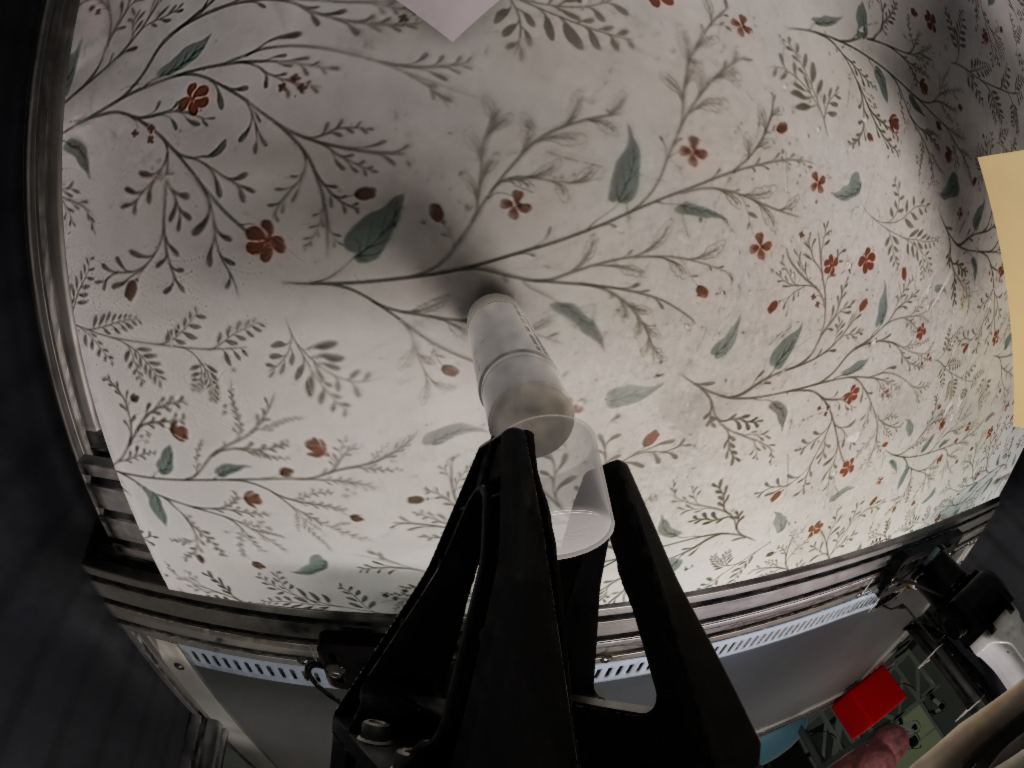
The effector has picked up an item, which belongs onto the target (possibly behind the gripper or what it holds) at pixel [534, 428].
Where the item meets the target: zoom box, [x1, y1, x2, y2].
[410, 340, 650, 580]
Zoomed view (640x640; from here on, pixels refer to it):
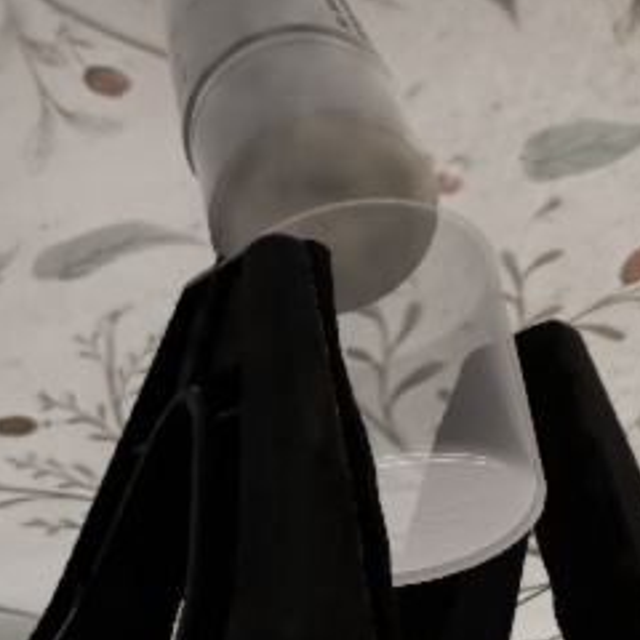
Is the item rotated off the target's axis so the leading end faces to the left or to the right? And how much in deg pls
9° right
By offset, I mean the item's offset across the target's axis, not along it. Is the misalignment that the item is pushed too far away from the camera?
Yes
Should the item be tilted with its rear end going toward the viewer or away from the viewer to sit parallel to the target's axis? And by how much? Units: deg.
17° toward
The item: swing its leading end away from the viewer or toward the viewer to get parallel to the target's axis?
away
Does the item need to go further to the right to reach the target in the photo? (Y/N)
N
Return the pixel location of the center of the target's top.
[333, 235]
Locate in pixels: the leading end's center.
[360, 289]
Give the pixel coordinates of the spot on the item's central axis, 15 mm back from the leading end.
[381, 425]
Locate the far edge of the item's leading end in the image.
[392, 359]
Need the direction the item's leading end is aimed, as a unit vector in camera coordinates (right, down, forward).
[-0.08, -0.70, 0.71]
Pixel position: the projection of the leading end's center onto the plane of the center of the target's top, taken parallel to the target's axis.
[348, 256]
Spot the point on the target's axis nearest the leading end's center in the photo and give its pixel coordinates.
[345, 267]
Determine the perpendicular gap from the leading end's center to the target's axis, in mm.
3.0
